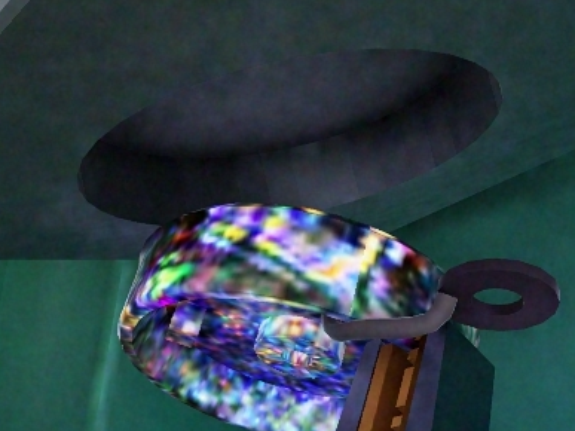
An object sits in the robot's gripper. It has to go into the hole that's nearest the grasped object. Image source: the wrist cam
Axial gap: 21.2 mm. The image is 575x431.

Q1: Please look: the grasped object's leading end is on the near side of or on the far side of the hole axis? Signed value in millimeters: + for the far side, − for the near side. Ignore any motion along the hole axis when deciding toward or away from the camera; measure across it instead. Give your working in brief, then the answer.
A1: Leading end at (311, 302), hole at (296, 156)
Gap along the axis ≈ 21.2 mm
Pushed straight in, it lands at (290, 210)
Its miss has a component of 51.1 px to the far side
Scale that way ≈ 1.53 px/mm
Offset = 51.1 / 1.53 = 33.4 mm
Answer: 33.4
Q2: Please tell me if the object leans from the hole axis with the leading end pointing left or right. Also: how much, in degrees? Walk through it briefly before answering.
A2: Leading end at (311, 302)
20 mm back along its center line: (290, 383)
If it were straight, that would be at (331, 391)
The difference has a component of 37.8 px left
At about 4.71 px/mm, that's 37.8 / 4.71 = 8.0 mm
Its tail end leans asin(8.0 / 20) = 24° that way, so its leading end points right
Answer: Right, 24 deg
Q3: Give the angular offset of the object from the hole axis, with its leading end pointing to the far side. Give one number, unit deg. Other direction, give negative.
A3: 22
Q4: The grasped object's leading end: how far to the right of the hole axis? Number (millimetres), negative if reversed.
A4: -3.6
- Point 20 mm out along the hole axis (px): (320, 261)
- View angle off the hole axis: 70 deg
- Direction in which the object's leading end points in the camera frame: [0.19, -0.87, 0.45]
